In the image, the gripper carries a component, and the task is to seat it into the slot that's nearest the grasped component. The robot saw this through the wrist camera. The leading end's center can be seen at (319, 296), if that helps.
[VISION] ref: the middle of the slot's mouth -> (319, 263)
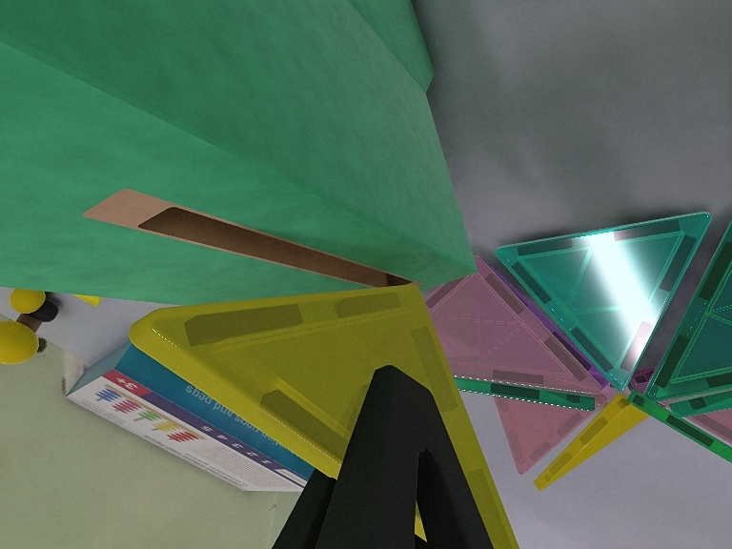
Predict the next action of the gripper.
Swing the component's tail end 8° left and 4° to the near side, pivoting on its leading end. Turn it 5° clockwise, as seen from its tail end. Shift the component 1.3 mm right and 2.6 mm to the far side. Then guide it straight in.

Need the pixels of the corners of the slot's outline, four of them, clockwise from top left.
(135, 226), (172, 205), (413, 281), (389, 290)

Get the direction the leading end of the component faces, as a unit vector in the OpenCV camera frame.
[-0.34, -0.92, 0.18]

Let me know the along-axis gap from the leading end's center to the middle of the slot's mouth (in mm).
7.1 mm

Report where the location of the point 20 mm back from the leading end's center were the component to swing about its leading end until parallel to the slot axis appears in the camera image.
(341, 408)

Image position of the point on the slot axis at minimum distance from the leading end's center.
(326, 298)
